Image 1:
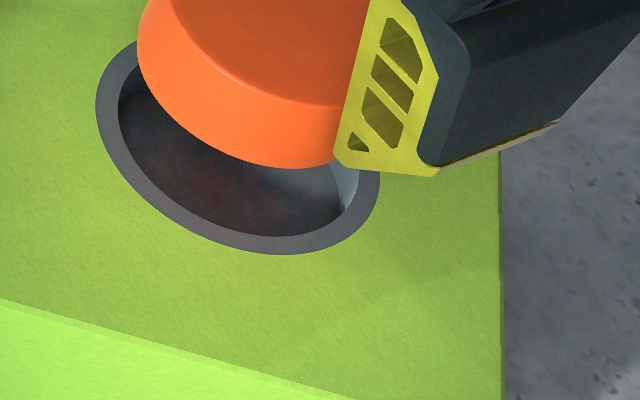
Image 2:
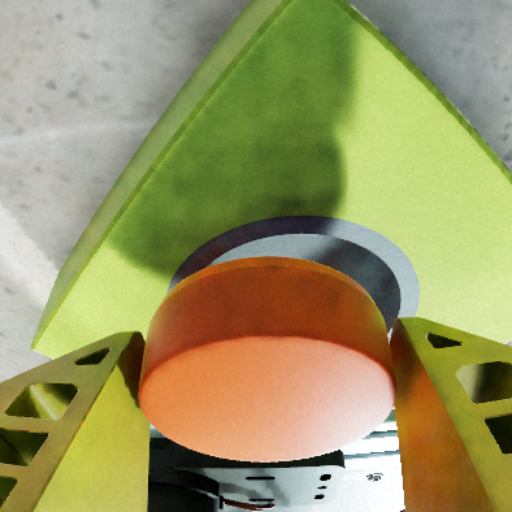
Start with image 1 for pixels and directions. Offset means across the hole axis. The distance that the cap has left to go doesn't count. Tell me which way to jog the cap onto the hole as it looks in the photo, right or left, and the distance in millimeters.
Right, 3 millimeters

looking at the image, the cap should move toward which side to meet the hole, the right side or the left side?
the right side

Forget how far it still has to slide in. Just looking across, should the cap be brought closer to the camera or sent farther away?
closer

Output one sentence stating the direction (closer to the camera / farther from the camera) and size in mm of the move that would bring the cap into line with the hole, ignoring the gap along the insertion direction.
Move it 7 mm closer to the camera.

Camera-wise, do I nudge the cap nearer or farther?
nearer
